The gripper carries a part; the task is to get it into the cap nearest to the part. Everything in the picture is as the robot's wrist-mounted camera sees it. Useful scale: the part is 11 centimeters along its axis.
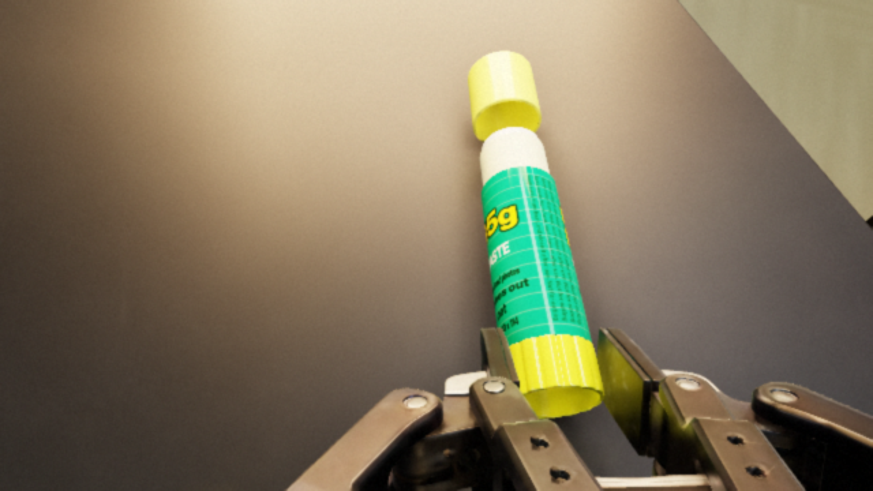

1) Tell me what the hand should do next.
Tilt the part's tail end 5° away from the camera, pivoting on its leading end. Move the part 0.5 mm away from the camera. Then guide it straight in.
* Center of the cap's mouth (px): (507, 123)
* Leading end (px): (510, 147)
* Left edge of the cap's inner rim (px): (475, 129)
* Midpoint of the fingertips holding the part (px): (548, 357)
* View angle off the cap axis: 49°
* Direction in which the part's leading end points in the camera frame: [-0.04, -0.82, 0.57]
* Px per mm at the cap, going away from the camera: 1.5
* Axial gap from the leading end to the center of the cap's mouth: 13.9 mm
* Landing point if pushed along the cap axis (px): (506, 123)
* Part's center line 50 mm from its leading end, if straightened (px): (526, 250)
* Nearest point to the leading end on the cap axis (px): (510, 148)
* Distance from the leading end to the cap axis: 0.5 mm
